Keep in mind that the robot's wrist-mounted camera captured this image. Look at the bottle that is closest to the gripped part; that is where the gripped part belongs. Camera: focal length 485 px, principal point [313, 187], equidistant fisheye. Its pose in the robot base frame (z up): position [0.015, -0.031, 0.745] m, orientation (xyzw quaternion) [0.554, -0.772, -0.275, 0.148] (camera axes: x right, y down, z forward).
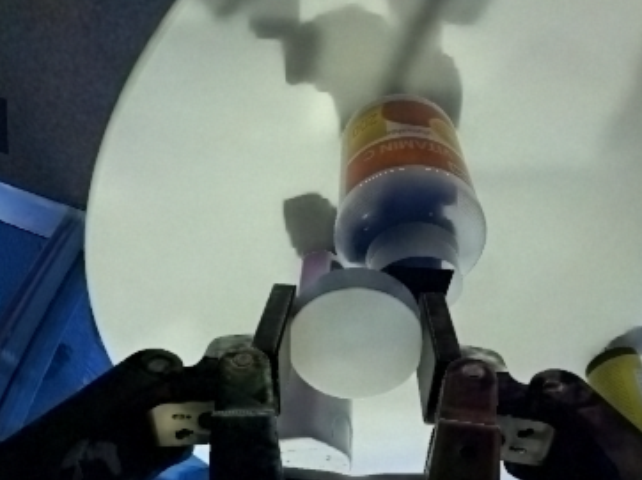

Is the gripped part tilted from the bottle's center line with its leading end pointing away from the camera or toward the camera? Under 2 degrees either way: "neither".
away
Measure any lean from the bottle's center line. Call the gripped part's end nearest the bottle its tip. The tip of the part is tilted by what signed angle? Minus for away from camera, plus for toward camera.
-20.6°
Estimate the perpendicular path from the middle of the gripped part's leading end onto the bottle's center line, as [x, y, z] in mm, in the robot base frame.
[-6.3, -18.6, 0.0]
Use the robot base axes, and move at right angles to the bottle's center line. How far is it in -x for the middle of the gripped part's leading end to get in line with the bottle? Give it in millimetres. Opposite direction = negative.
6
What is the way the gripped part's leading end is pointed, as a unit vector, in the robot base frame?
[-0.34, 0.11, -0.94]
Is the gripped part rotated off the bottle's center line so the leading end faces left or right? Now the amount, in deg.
1.8 degrees left
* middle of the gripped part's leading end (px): [355, 325]
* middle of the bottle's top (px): [416, 290]
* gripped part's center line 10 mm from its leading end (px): [355, 343]
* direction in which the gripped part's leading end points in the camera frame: [0.09, -0.26, 0.96]
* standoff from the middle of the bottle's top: 15 mm
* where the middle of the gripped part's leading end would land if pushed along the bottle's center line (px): [356, 288]
